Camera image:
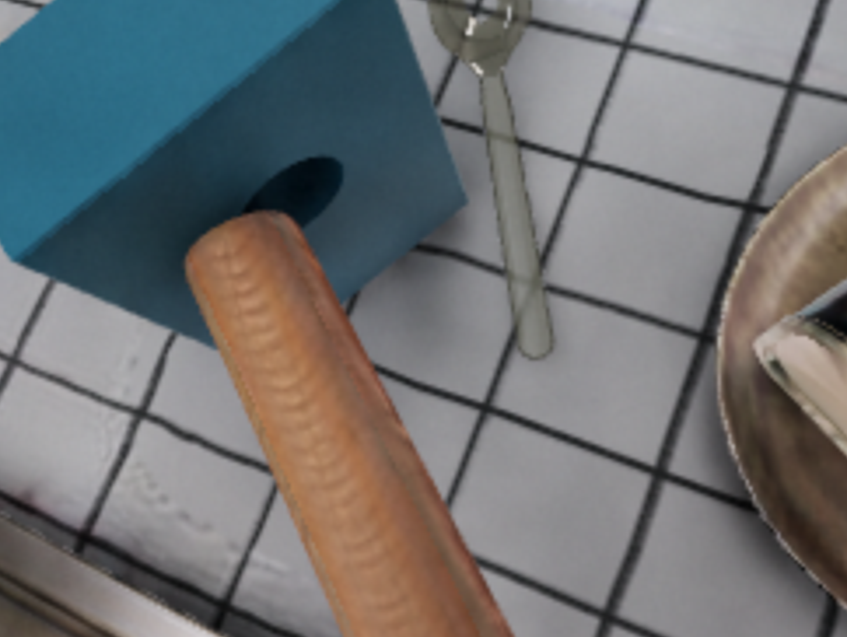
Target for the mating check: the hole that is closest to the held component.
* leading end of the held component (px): (239, 244)
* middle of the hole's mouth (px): (292, 202)
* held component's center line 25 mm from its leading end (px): (287, 345)
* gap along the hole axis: 1.7 mm
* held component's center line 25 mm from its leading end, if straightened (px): (305, 335)
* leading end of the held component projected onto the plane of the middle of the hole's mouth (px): (235, 238)
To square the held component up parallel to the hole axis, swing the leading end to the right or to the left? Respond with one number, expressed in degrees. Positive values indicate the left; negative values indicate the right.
10
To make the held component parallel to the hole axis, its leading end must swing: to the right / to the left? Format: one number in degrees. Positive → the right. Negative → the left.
-10
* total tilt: 10°
